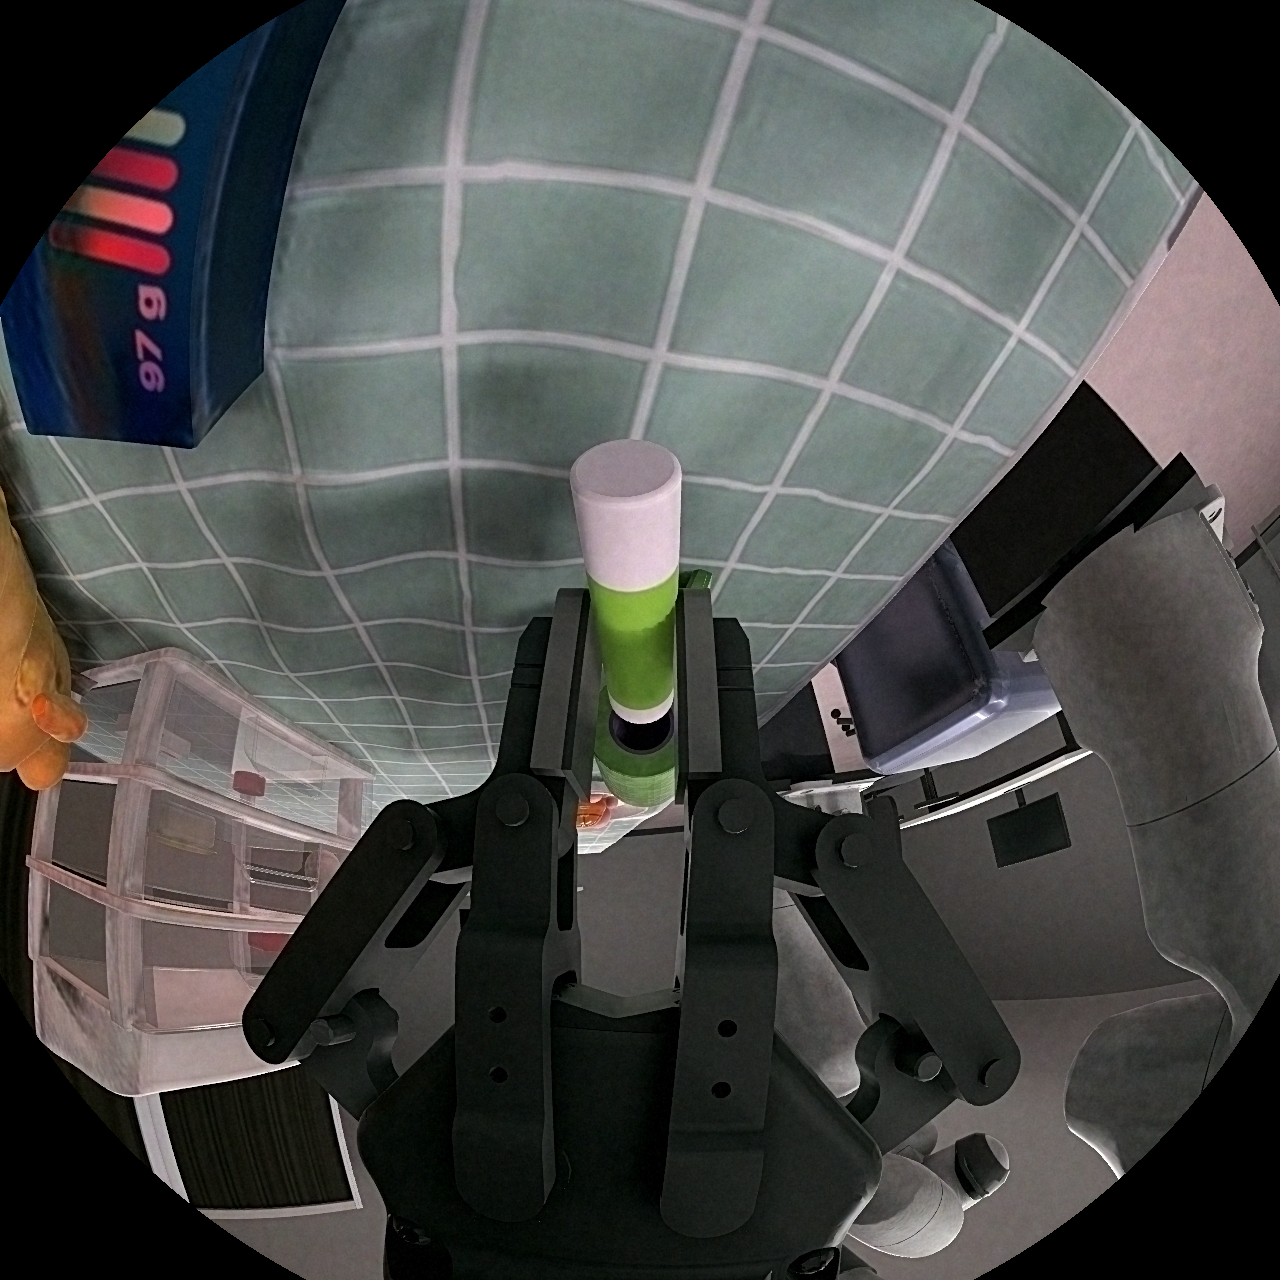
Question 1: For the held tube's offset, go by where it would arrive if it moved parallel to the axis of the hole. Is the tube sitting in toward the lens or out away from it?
in

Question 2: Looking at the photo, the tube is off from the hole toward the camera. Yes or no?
Yes

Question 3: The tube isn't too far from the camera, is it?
No, it isn't.

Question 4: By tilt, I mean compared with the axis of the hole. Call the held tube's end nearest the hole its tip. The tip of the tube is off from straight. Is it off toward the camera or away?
toward
